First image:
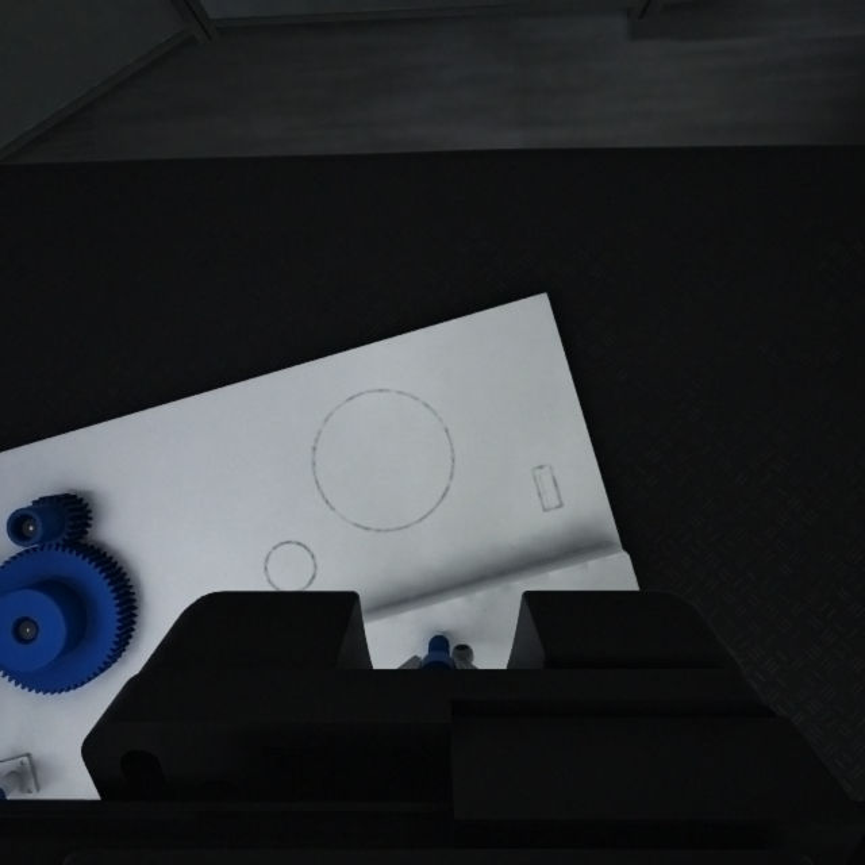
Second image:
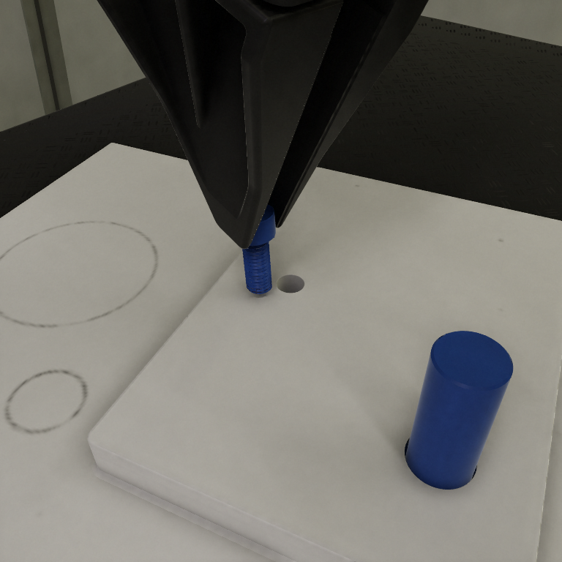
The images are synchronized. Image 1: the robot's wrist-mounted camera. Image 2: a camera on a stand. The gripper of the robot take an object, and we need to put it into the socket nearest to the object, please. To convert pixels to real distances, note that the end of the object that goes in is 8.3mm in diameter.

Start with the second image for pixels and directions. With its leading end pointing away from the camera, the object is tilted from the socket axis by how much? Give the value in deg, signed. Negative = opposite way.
-1
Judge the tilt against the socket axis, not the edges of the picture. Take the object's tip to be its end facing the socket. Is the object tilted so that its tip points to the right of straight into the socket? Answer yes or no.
yes
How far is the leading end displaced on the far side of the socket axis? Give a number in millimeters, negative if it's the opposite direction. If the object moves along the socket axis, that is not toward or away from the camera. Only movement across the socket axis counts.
-4
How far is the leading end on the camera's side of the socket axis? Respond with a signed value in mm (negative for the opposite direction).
4
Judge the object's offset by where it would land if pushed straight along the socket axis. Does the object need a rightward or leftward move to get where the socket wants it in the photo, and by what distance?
Rightward, 10 mm
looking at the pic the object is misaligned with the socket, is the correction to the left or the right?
to the right
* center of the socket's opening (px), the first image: (462,655)
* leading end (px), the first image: (439,645)
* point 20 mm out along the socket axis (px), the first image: (464,684)
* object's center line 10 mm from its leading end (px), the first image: (438,656)
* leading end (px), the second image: (259,286)
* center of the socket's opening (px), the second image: (290,283)
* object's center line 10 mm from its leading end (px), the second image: (256,261)
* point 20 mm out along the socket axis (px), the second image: (290,233)
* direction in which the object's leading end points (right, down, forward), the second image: [0.06, 0.77, 0.63]
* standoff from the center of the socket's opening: 2 mm
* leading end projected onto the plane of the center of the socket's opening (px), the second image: (259,291)
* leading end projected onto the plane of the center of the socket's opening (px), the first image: (439,642)
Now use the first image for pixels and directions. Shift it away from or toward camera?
Away
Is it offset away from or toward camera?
Toward
